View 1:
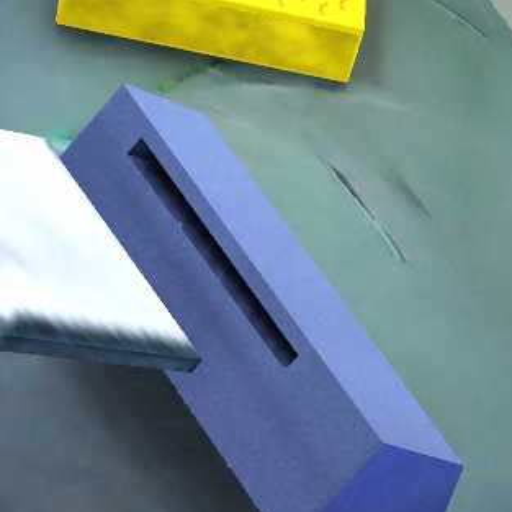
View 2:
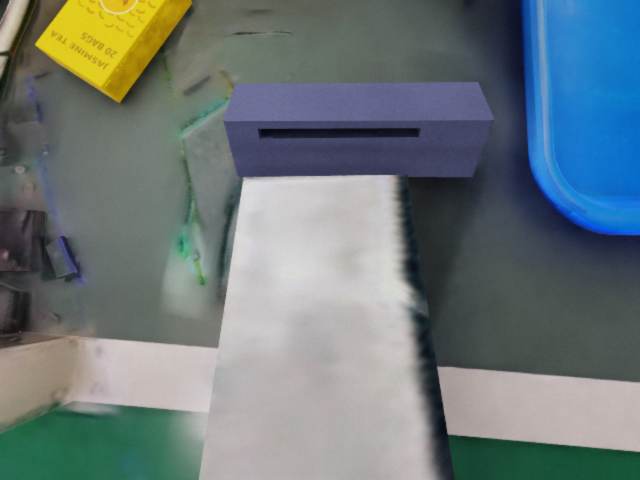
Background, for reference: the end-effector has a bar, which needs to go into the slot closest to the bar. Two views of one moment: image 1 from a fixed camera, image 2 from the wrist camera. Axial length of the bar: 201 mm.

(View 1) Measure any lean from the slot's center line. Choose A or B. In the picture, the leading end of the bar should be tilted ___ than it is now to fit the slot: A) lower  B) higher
A
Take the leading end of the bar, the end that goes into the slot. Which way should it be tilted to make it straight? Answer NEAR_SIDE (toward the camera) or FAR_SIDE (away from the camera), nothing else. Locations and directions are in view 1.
FAR_SIDE
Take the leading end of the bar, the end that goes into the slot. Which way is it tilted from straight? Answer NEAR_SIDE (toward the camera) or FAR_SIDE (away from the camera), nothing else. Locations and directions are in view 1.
NEAR_SIDE
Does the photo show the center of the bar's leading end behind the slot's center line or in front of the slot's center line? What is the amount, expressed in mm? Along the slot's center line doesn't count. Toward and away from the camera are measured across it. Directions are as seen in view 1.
behind, 11 mm
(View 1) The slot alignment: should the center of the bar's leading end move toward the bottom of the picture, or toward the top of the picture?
up
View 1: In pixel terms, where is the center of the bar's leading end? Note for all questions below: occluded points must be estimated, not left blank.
[115, 253]
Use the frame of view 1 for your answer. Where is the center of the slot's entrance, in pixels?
[210, 251]
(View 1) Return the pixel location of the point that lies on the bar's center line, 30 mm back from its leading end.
[27, 239]
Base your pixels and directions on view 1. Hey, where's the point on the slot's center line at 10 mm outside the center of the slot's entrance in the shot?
[185, 243]
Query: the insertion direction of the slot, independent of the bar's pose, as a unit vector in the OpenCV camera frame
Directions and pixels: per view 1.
[0.55, 0.21, 0.81]
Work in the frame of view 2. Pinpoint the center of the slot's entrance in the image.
[338, 133]
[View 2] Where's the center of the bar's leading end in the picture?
[325, 179]
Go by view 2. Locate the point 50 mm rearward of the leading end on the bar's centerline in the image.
[325, 270]
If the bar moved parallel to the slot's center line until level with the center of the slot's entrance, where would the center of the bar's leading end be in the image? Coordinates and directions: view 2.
[326, 153]
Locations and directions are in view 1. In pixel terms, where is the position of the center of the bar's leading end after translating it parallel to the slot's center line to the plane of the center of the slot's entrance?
[166, 270]
